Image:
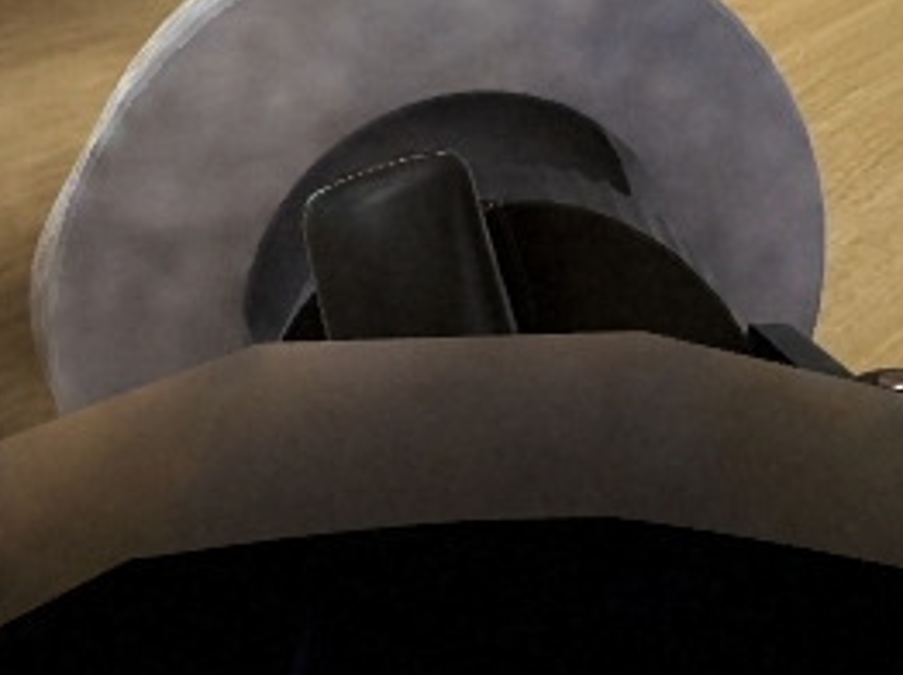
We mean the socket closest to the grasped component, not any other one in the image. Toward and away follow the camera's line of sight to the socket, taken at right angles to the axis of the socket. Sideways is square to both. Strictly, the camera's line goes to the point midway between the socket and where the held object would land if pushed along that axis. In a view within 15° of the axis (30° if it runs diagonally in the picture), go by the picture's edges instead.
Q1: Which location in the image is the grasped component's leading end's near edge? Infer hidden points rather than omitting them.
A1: (416, 180)
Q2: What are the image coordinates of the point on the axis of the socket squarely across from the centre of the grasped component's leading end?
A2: (487, 338)
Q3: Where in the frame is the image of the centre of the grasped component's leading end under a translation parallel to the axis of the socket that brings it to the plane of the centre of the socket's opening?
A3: (495, 357)
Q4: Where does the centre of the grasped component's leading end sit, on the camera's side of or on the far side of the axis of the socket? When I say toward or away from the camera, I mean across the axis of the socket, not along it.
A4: far side
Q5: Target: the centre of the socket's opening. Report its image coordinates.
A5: (472, 308)
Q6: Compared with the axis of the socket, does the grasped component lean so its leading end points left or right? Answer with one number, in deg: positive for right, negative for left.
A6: +10
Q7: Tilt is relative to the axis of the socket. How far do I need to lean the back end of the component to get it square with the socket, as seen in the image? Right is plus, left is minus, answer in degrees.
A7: 10°
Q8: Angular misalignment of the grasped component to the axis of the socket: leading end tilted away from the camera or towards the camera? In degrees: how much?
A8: away, 13°
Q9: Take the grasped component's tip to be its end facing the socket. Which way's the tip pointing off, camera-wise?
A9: Away from the camera.
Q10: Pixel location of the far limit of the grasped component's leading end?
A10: (605, 592)
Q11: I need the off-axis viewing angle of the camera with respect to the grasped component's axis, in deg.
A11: 23°
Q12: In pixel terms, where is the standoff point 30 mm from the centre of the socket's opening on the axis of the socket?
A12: (526, 413)
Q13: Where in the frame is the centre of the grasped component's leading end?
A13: (511, 389)
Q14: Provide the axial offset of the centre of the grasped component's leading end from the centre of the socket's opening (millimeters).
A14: 9.7 mm
